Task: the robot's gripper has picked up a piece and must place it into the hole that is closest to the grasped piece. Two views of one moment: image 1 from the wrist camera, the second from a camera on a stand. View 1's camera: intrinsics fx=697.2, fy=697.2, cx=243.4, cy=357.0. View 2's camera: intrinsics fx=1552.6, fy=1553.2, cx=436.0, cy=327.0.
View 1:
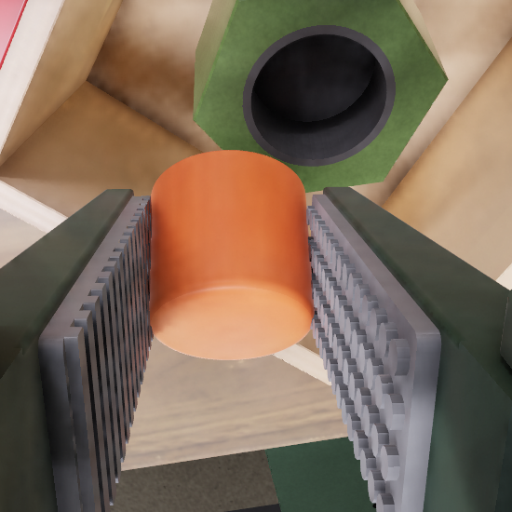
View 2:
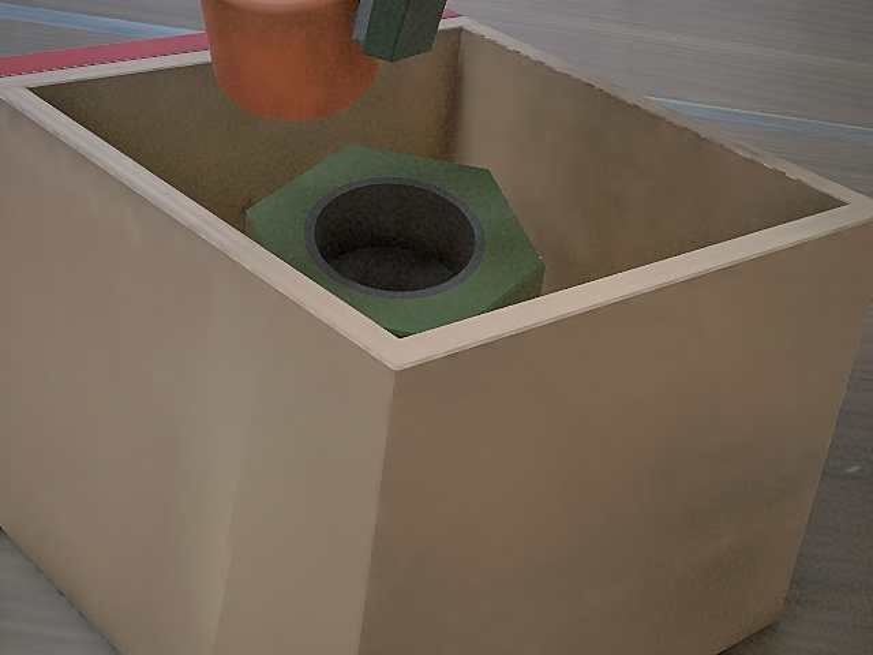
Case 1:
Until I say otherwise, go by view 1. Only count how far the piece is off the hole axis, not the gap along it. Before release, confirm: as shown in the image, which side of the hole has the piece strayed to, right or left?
Left
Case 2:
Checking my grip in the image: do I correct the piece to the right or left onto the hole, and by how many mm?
Right, 19.0 mm
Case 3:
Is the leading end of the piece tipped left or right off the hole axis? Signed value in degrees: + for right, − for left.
2
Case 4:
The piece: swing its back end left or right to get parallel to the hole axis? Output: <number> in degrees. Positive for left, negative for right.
-2
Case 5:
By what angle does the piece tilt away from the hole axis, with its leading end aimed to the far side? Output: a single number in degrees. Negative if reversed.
-16
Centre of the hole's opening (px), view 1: (318, 101)
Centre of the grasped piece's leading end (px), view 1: (228, 201)
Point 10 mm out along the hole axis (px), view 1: (323, 128)
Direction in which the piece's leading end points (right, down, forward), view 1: [-0.03, -0.91, 0.41]
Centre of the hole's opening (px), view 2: (395, 235)
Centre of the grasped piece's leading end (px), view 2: (297, 53)
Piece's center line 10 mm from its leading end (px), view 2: (292, 11)
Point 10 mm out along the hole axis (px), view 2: (399, 191)
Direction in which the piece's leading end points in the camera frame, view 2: [0.00, 0.50, 0.86]
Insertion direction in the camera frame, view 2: [-0.09, 0.71, 0.70]
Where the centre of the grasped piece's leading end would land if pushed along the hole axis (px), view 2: (292, 206)
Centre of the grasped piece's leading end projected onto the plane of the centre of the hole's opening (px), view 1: (226, 104)
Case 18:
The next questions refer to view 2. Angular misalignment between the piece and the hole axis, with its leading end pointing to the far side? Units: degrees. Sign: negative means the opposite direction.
15
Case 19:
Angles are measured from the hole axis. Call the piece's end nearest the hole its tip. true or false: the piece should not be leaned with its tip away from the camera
true
